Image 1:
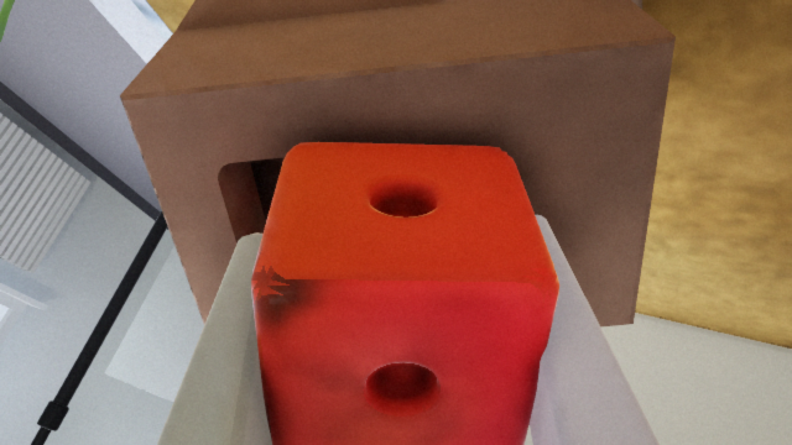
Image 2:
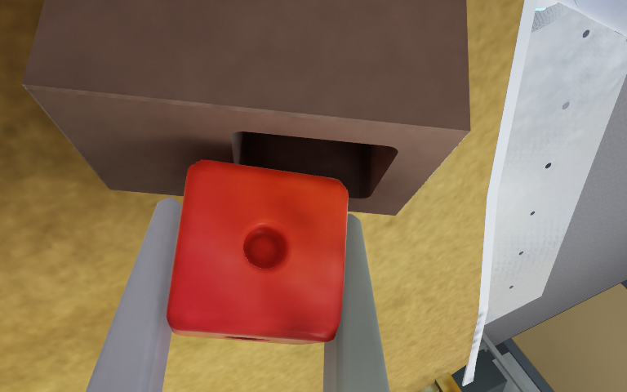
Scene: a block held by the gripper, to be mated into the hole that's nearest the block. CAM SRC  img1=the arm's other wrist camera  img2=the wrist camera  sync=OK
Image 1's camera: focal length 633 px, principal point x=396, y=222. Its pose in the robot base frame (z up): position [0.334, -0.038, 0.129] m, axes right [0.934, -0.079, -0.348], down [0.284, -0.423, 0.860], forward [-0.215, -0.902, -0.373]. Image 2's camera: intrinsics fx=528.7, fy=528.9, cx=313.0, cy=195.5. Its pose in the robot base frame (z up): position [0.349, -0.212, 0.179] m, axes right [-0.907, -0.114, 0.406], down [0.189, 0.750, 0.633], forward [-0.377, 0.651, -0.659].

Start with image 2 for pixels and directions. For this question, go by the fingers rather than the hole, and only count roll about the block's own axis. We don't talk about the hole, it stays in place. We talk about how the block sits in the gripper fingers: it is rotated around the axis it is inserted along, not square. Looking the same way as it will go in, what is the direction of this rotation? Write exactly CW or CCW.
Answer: CW
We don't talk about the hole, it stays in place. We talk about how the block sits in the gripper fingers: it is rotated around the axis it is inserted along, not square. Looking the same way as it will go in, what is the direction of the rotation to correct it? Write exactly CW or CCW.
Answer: CCW
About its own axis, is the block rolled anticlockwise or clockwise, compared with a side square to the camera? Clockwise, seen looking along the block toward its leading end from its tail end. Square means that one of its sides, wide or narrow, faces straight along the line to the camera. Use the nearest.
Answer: Clockwise
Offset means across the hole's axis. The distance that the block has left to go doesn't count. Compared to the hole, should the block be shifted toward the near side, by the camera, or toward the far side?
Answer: Toward the near side, 4.0 mm.
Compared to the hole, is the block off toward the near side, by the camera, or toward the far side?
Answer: Toward the far side, 4.0 mm.
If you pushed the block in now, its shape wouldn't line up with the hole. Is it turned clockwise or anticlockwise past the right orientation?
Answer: It's turned clockwise past it.
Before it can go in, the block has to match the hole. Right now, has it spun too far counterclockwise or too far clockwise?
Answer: clockwise
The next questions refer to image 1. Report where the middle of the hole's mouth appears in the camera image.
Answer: x=337, y=242
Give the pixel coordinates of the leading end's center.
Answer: x=396, y=231
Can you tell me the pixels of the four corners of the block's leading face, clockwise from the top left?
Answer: x=288, y=136, x=510, y=142, x=485, y=310, x=298, y=307
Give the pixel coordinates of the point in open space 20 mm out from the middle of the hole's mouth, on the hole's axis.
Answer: x=330, y=322
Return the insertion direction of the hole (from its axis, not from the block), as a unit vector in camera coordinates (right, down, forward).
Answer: [-0.02, -0.56, 0.83]
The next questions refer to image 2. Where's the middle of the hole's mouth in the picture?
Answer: x=309, y=169
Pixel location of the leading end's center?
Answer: x=261, y=189
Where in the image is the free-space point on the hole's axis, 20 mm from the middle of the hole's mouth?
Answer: x=302, y=254
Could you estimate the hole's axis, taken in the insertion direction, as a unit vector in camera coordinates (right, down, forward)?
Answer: [0.07, -0.95, 0.32]
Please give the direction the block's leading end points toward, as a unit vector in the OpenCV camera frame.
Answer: [0.07, -0.95, 0.31]
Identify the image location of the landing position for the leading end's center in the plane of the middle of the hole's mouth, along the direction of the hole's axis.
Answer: x=263, y=171
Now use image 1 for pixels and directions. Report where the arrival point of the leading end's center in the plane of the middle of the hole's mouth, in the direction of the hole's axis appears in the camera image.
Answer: x=395, y=216
